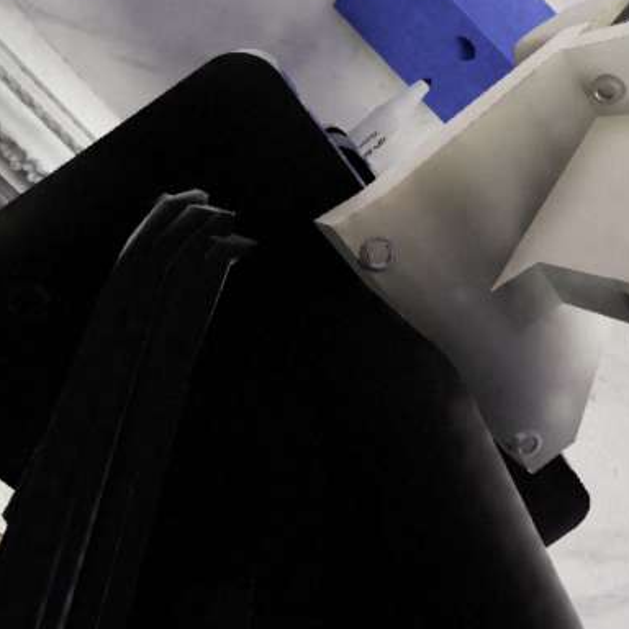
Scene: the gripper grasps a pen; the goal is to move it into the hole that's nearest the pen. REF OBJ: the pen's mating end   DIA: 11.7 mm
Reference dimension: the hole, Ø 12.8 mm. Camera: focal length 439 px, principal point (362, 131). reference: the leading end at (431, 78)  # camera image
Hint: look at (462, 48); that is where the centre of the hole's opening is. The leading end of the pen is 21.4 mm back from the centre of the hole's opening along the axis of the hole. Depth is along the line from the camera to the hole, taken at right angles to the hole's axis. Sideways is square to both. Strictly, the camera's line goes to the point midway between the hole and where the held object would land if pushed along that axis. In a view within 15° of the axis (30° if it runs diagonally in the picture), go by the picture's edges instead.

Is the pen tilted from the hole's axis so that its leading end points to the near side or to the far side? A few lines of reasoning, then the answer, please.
Leading end at (431, 78)
30 mm back along its center line: (382, 122)
If it were straight, that would be at (387, 122)
The difference has a component of 4.1 px to the far side
At about 1.19 px/mm, that's 4.1 / 1.19 = 3.4 mm
Its tail end leans asin(3.4 / 30) = 7° that way, so its leading end points to the near side
So: Near side
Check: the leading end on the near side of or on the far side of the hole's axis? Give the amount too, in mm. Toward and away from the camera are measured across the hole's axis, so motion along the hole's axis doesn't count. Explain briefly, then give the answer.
Leading end at (431, 78), hole at (462, 48)
Gap along the axis ≈ 21.4 mm
Pushed straight in, it lands at (459, 50)
Its miss has a component of 3.3 px to the far side
Scale that way ≈ 1.57 px/mm
Offset = 3.3 / 1.57 = 2.1 mm
So: 2.1 mm to the far side
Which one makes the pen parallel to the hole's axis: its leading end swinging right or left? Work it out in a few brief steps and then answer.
Leading end at (431, 78)
30 mm back along its center line: (382, 122)
If it were straight, that would be at (387, 122)
The difference has a component of 3.9 px left
At about 2.52 px/mm, that's 3.9 / 2.52 = 1.5 mm
Its tail end leans asin(1.5 / 30) = 3° that way, so its leading end points right
So: Left
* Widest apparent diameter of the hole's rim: 29 px
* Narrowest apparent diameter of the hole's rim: 20 px
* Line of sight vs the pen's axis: 60°
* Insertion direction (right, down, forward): [0.65, -0.63, 0.43]
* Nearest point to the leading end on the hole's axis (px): (434, 76)
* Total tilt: 7°
